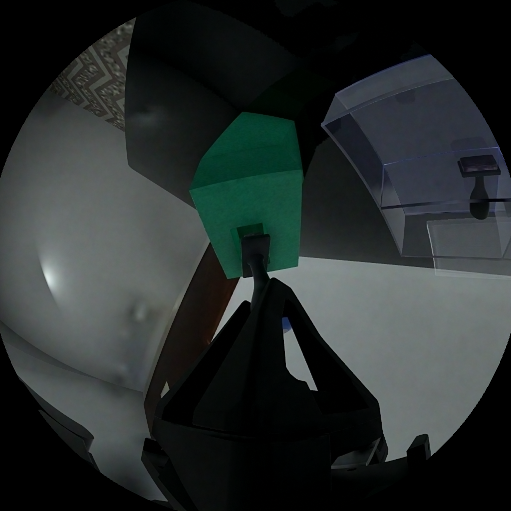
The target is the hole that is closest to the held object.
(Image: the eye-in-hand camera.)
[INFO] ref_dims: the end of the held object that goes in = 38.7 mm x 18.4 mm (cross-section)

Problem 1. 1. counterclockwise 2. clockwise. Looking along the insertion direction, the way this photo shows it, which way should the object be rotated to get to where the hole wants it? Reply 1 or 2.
1

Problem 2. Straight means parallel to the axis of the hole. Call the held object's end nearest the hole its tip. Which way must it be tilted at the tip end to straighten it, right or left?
right
